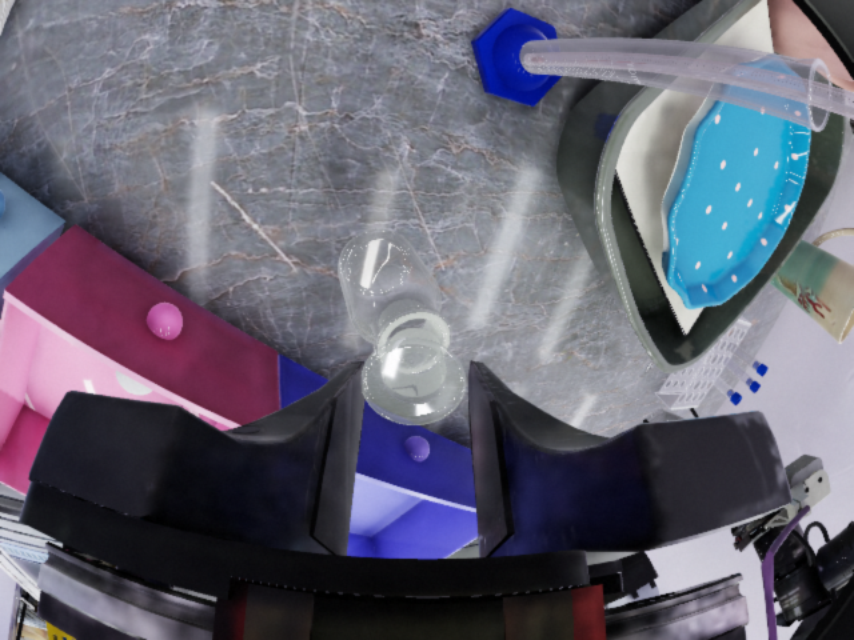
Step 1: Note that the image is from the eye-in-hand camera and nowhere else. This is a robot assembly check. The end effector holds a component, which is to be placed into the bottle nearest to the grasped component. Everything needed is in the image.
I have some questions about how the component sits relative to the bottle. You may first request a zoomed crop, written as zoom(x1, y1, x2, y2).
zoom(360, 290, 500, 430)
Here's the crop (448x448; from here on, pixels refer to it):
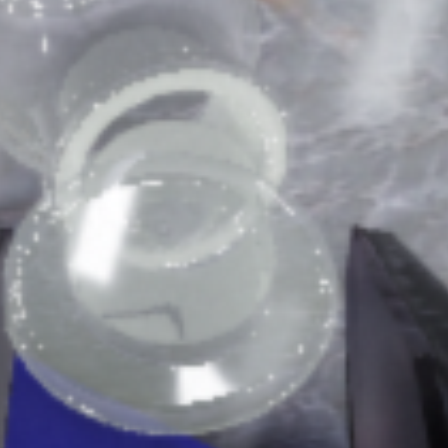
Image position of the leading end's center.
(172, 198)
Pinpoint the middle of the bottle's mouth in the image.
(174, 173)
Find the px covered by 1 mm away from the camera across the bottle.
5.9
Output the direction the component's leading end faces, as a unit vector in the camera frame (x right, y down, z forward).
[-0.01, -0.46, 0.89]
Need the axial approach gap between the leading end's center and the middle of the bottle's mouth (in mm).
5.6
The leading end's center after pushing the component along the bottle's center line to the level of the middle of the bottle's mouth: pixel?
(160, 172)
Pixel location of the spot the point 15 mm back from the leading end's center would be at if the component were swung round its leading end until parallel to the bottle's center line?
(208, 274)
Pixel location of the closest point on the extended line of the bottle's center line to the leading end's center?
(187, 199)
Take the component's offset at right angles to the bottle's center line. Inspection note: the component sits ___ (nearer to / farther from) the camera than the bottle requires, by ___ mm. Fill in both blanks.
Nearer to, 1.3 mm
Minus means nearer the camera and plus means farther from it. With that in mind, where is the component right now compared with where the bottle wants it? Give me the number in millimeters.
-1.3 mm
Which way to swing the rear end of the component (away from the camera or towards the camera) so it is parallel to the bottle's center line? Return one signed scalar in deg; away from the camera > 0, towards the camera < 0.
12
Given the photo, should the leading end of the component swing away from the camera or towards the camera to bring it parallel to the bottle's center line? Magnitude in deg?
12° towards
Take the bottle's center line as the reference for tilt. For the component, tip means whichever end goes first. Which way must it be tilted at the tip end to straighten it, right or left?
left
